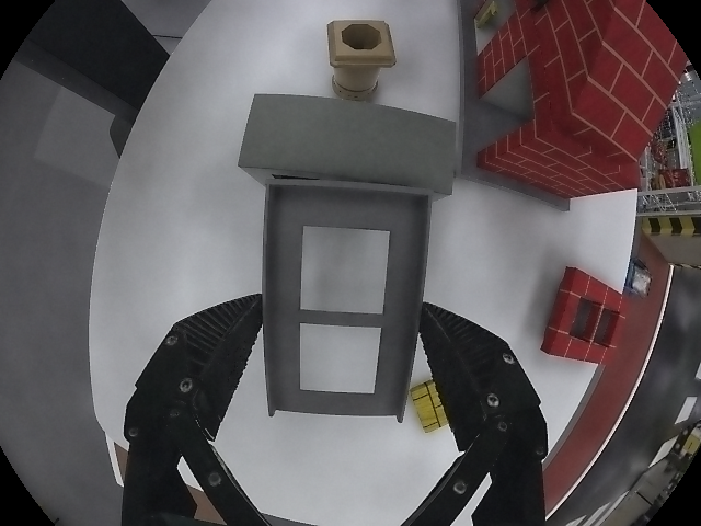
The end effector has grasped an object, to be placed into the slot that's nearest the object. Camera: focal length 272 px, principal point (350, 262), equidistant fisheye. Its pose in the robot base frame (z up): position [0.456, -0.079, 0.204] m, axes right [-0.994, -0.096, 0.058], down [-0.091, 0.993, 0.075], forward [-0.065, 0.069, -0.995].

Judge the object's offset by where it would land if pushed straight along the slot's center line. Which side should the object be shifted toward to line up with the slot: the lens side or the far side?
the far side
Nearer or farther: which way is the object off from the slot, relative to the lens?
Nearer
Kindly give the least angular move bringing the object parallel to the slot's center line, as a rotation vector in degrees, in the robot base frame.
[4, 0, -4]
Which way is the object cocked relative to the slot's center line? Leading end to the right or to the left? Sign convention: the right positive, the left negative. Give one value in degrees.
-4
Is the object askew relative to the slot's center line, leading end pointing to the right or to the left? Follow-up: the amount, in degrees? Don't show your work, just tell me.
4° left
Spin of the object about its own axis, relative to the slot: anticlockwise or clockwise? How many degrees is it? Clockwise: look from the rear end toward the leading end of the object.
1° anticlockwise
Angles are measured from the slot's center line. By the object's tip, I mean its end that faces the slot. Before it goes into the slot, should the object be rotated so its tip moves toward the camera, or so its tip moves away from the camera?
It should be rotated so its tip moves away from the camera.
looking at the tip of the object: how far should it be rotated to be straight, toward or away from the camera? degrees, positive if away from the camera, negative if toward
+4°
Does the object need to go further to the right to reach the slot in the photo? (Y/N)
N
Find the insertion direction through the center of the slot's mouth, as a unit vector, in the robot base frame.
[-0.04, -1.00, 0.00]
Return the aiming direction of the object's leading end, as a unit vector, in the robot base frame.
[0.04, -1.00, 0.06]
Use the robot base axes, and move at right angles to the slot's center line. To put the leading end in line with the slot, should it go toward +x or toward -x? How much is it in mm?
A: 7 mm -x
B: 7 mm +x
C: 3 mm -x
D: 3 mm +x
D
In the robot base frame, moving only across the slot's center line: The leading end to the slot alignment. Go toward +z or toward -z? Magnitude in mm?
Hard to tell from this view: somewhere between 33 mm -z and 19 mm -z. A closer look or another angle would help.
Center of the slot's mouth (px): (343, 187)
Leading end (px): (349, 185)
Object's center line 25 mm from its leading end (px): (346, 234)
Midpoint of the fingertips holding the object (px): (342, 288)
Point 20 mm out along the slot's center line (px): (338, 220)
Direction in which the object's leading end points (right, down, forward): [0.06, -0.99, -0.14]
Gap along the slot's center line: 4 mm
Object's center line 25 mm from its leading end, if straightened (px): (342, 234)
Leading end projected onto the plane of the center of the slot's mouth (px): (350, 178)
